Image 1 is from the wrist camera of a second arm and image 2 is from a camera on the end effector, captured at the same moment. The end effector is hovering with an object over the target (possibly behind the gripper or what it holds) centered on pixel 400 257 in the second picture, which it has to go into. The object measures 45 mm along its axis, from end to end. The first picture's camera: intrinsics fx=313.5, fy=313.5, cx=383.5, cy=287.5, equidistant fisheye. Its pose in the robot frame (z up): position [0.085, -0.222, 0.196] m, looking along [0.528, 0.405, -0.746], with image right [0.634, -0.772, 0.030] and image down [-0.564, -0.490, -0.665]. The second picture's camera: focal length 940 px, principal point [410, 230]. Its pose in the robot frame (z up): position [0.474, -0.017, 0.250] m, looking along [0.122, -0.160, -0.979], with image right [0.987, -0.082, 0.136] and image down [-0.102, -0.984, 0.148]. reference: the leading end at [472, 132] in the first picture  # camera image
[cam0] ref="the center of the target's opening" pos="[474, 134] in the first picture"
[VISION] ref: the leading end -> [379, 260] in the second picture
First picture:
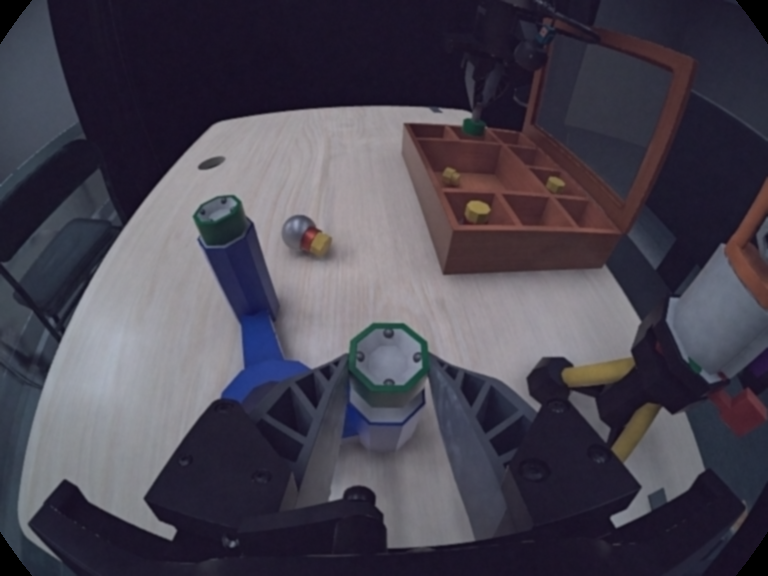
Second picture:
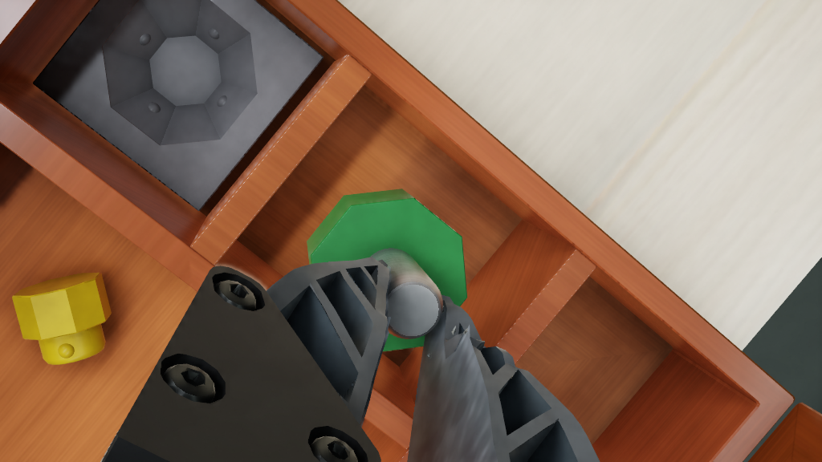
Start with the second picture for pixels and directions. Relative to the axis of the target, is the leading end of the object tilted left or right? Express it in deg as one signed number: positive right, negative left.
-1
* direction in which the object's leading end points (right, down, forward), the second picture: [-0.15, -0.15, 0.98]

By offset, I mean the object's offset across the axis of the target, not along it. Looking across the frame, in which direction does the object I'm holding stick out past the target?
To the left.

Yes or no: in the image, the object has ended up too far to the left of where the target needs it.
Yes
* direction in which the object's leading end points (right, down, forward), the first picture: [-0.04, 0.67, 0.74]
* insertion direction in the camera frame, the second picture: [-0.14, -0.15, 0.98]
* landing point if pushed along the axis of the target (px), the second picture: [378, 258]
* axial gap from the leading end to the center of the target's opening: 3.3 mm
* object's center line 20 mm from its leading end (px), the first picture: [475, 119]
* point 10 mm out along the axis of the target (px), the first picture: [475, 127]
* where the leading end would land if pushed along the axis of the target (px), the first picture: [472, 134]
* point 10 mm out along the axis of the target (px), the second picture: [406, 265]
